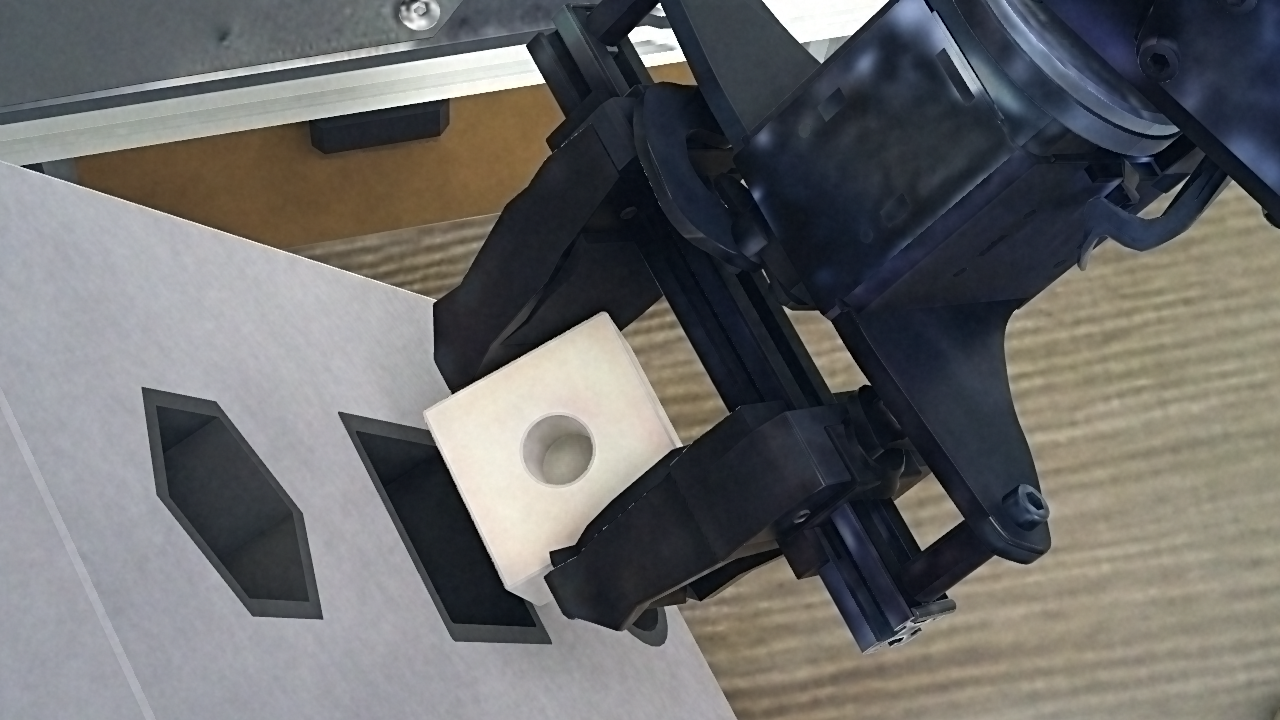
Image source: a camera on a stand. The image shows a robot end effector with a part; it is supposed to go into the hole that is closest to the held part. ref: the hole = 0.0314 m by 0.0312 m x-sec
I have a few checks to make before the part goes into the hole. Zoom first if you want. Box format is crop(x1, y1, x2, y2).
crop(320, 190, 850, 720)
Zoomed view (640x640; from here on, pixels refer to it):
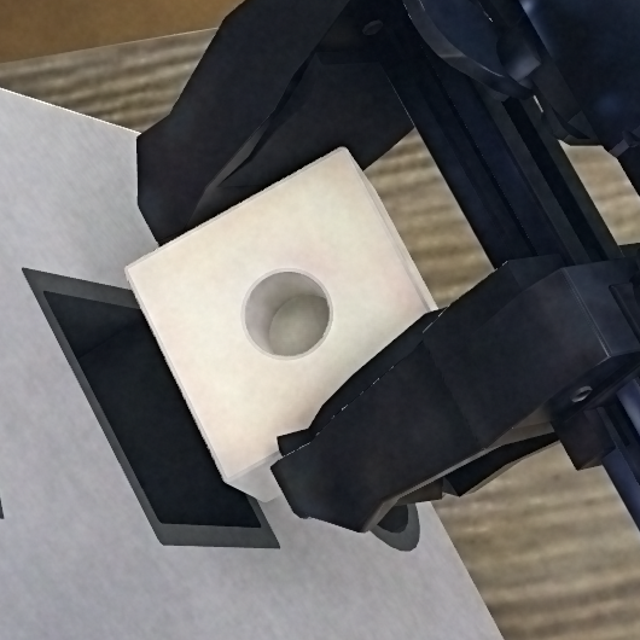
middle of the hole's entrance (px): (155, 412)
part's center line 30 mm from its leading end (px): (412, 272)
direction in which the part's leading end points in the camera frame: [-0.88, 0.47, 0.02]
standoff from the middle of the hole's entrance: 0.0055 m
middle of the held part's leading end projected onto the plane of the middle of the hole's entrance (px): (155, 413)

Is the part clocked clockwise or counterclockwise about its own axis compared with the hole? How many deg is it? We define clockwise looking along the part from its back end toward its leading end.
counterclockwise, 4°

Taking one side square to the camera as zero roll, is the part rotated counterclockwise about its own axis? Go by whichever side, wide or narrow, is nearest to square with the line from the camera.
no

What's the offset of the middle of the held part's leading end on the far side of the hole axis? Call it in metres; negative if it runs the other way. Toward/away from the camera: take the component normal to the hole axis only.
-0.0003

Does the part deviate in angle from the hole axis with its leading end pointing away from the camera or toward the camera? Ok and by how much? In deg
toward, 12°

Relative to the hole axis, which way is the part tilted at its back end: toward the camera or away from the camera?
away

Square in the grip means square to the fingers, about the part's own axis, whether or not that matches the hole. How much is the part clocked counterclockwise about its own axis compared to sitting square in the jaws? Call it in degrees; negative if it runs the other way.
6

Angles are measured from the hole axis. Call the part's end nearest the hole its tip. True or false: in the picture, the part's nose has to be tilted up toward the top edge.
False

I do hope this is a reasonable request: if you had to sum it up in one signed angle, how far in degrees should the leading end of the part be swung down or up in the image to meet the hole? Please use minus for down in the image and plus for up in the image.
-4°
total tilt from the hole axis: 13°
